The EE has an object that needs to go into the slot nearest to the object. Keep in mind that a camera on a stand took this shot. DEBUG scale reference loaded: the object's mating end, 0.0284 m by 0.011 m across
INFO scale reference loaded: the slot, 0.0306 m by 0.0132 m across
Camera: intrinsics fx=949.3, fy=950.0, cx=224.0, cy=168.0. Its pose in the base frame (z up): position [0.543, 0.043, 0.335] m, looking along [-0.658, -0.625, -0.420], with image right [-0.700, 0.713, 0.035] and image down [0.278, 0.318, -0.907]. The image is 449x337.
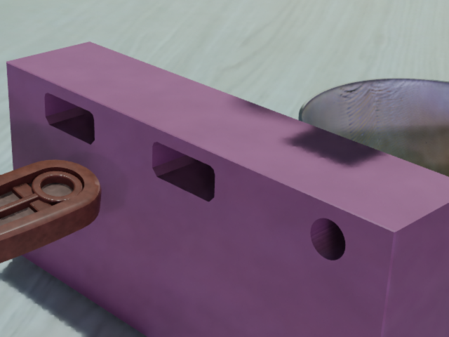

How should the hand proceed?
Tilt the object's back end 2° toward the viewer, pivoting on its leading end. Turn it 12° anticlockwise, as seen from its back end. Move the object 7 mm toward the bottom of the picture and 12 mm toward the viewer. Then slide it straight in.

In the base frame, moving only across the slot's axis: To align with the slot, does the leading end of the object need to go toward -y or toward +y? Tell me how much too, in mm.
14 mm +y

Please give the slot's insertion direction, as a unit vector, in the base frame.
[-1.00, 0.00, 0.00]

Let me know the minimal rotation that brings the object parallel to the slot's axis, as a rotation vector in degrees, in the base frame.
[0, -3, 1]

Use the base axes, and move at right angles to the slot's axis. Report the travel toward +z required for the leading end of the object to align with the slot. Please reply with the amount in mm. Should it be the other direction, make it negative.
0

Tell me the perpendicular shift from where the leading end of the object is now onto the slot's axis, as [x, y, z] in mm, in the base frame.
[0.0, 14.4, 0.4]
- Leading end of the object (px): (91, 181)
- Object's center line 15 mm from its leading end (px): (54, 197)
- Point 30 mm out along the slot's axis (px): (113, 197)

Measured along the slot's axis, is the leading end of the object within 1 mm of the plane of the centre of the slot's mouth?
No
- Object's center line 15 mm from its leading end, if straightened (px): (54, 195)
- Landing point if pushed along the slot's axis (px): (154, 159)
